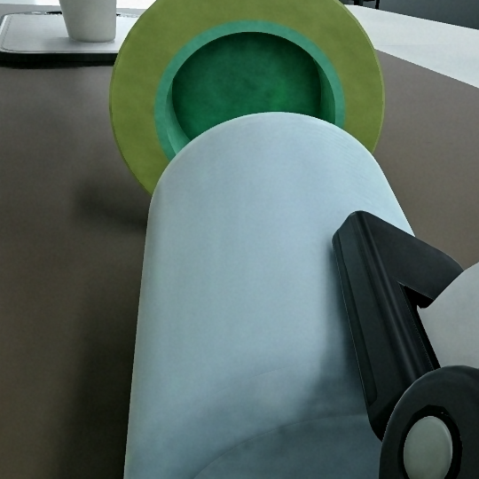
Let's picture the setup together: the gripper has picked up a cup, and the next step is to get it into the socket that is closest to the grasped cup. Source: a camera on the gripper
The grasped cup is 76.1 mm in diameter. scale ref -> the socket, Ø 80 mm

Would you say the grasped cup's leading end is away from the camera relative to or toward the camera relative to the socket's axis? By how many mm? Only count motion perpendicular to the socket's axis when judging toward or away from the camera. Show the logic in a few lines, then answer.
Leading end at (273, 231), socket at (252, 121)
Gap along the axis ≈ 83.1 mm
Pushed straight in, it lands at (254, 132)
Its miss has a component of 11.7 px away from the camera
Scale that way ≈ 1.99 px/mm
Offset = 11.7 / 1.99 = 5.9 mm
Final answer: 5.9 mm away

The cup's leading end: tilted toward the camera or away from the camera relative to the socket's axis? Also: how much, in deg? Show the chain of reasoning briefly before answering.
Leading end at (273, 231)
50 mm back along its center line: (295, 350)
If it were straight, that would be at (298, 363)
The difference has a component of 12.8 px toward the camera
At about 3.16 px/mm, that's 12.8 / 3.16 = 4.1 mm
Its tail end leans asin(4.1 / 50) = 5° that way, so its leading end points away from the camera
Final answer: 5° away

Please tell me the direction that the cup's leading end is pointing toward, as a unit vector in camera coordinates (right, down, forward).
[-0.11, -0.43, 0.90]

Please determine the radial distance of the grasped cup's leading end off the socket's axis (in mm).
5.9
